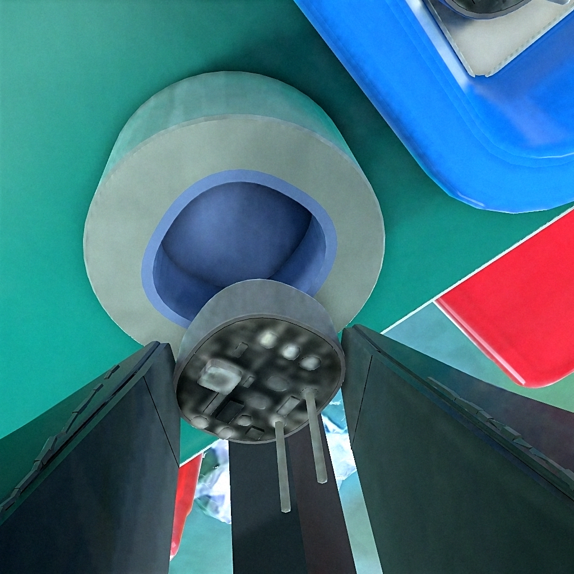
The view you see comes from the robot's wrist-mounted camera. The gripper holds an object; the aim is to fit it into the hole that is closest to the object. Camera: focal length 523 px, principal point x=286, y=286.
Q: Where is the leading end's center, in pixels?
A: x=256, y=341
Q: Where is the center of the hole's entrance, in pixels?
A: x=239, y=264
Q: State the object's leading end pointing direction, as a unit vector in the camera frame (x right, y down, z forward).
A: [-0.08, -0.57, 0.82]
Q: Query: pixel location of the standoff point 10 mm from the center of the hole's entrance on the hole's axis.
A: x=242, y=301
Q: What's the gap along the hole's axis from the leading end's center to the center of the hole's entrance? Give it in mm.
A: 6 mm
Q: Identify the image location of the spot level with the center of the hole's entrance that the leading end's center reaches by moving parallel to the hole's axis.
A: x=253, y=319
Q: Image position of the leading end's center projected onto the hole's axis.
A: x=241, y=286
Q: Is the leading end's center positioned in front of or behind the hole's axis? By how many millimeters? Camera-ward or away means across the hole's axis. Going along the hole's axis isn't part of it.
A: Behind, 12 mm
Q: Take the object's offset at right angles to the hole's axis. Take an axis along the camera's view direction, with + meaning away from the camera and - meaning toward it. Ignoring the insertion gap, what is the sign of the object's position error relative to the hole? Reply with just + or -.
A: +
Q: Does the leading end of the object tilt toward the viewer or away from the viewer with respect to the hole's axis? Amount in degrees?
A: Away, 1°
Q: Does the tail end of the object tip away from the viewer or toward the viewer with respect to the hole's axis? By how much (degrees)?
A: Toward, 1°
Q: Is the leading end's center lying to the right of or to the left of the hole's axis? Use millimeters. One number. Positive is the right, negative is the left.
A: 1
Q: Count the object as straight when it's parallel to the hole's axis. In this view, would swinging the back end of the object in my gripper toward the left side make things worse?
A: Yes
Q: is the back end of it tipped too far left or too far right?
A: left
